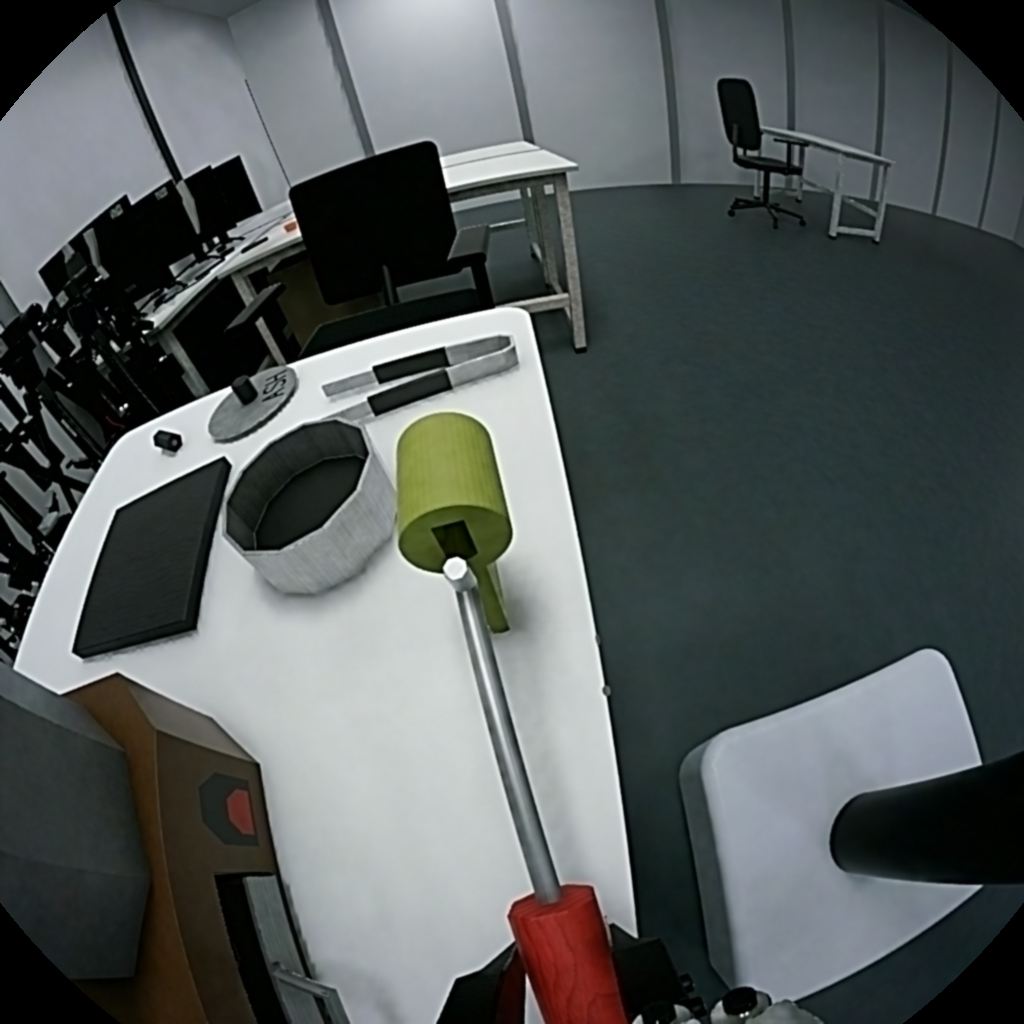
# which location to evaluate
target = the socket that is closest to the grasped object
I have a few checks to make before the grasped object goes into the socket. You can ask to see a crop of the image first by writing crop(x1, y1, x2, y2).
crop(290, 470, 610, 790)
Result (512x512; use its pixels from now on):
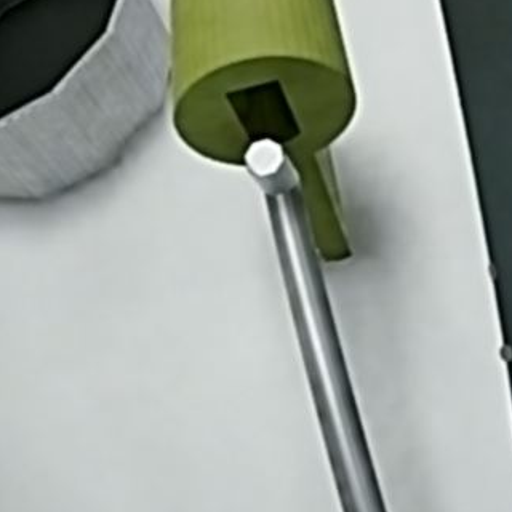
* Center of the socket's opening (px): [265, 116]
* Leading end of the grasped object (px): [271, 157]
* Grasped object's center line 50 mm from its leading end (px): [334, 415]
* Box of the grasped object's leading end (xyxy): [245, 137, 293, 175]
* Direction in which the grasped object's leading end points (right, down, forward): [-0.25, -0.83, 0.50]
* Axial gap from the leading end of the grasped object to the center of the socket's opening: 12 mm
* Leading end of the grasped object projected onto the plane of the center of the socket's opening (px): [264, 108]

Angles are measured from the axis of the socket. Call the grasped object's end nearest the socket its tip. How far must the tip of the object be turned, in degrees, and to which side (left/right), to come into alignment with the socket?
4.3 degrees, right

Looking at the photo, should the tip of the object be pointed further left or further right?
It should be pointed further right.

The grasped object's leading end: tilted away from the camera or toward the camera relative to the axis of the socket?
Toward

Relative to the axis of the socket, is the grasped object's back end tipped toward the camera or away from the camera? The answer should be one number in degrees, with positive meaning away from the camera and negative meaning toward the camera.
+8.6

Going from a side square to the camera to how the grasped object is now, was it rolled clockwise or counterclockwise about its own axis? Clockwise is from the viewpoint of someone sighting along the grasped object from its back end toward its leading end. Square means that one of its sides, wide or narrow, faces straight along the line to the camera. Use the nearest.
Counterclockwise

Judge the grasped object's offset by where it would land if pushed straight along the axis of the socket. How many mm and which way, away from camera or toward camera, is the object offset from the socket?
3 mm toward the camera.

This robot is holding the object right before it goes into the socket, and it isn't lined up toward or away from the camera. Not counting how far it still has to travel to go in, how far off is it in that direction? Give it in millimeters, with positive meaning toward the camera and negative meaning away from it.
+3 mm
